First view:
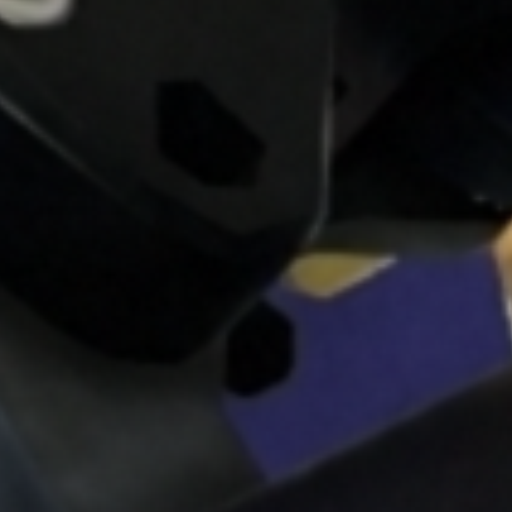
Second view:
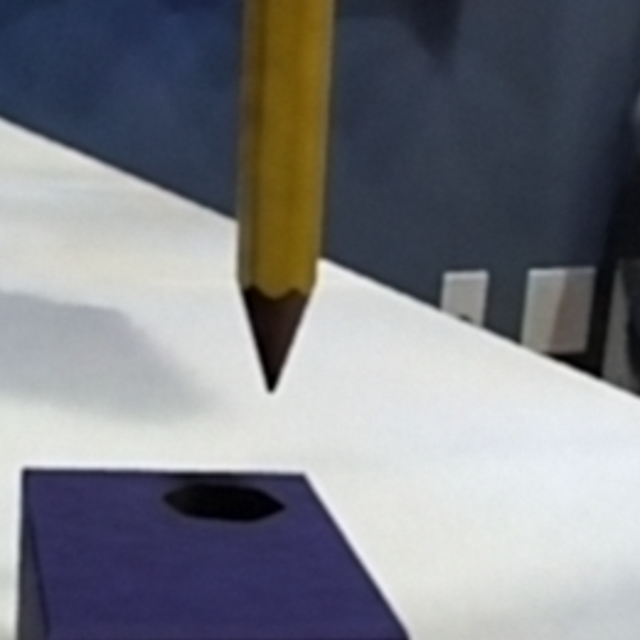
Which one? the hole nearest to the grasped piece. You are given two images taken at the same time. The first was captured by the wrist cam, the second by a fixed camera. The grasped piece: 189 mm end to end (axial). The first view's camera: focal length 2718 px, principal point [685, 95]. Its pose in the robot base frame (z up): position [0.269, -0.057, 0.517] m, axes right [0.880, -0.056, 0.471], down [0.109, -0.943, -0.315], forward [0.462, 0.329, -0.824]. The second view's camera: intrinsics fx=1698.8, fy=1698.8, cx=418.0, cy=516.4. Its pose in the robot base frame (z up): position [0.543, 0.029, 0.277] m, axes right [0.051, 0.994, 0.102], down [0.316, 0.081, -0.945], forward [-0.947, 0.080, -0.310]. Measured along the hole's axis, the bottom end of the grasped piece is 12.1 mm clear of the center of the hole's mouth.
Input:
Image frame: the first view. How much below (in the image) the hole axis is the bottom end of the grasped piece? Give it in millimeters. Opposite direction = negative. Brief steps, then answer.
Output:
Leading end at [282, 284], hole at [245, 344]
Gap along the axis ≈ 12.1 mm
Pushed straight in, it lands at [246, 311]
Its miss has a component of 32.9 px toward the top of the picture
Scale that way ≈ 8.16 px/mm
Offset = 32.9 / 8.16 = 4.0 mm
Answer: -4.0

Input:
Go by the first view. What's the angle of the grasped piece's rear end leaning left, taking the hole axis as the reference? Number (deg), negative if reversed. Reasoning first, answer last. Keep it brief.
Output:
Leading end at [282, 284]
10 mm back along its center line: [316, 264]
If it were straight, that would be at [314, 261]
The difference has a component of 2.6 px right
At about 8.58 px/mm, that's 2.6 / 8.58 = 0.3 mm
Its rear end leans asin(0.3 / 10) = 2° that way, so its leading end points left
Answer: -2

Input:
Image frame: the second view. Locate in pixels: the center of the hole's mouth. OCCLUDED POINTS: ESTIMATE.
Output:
[223, 502]

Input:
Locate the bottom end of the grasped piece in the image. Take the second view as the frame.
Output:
[270, 393]

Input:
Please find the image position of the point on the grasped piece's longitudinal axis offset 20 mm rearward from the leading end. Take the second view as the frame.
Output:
[280, 197]

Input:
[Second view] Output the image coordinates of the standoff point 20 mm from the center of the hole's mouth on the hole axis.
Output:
[236, 313]

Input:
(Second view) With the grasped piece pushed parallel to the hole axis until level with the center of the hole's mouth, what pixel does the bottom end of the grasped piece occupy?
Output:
[262, 506]
